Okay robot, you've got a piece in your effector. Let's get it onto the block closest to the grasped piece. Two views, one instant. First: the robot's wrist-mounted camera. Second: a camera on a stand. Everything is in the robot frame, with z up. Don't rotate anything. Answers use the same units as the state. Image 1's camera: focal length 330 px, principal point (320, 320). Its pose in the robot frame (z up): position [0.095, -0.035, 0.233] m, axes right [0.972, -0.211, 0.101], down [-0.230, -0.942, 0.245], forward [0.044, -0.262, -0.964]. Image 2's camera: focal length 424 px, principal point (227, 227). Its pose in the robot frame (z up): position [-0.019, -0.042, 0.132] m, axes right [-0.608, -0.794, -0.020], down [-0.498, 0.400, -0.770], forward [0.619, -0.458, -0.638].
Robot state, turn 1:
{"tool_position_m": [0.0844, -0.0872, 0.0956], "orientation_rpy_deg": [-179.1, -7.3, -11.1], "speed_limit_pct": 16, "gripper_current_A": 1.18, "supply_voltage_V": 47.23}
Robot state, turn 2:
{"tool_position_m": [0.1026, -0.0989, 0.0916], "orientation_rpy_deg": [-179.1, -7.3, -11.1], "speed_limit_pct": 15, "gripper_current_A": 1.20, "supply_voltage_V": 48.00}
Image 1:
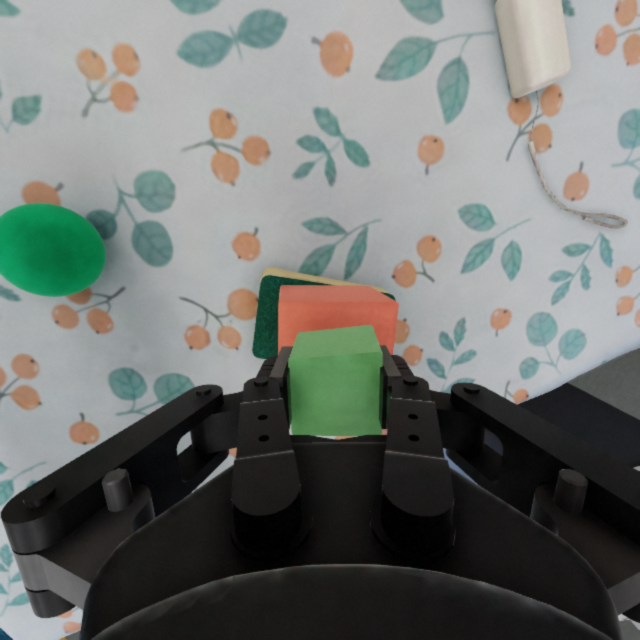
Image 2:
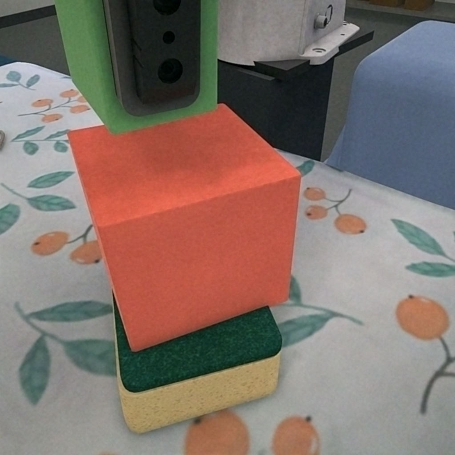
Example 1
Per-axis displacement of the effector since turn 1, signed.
[0.0182, -0.0117, -0.0040]
